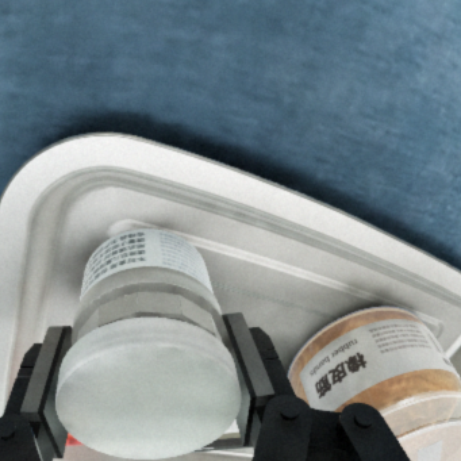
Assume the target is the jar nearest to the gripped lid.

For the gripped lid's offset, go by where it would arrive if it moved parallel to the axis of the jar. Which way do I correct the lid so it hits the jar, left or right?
right
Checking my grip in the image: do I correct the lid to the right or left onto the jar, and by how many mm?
Right, 1 mm
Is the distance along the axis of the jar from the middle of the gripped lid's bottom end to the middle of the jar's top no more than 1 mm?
No
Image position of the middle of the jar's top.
[150, 370]
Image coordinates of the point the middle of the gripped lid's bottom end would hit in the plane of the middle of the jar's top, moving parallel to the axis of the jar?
[147, 370]
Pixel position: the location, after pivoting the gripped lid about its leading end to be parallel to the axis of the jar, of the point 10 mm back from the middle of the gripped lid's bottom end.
[149, 410]
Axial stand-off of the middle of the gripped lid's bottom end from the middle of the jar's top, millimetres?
5 mm
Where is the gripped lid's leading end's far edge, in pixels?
[150, 433]
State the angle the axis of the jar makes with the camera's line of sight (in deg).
47.3
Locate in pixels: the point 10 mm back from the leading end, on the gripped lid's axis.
[148, 410]
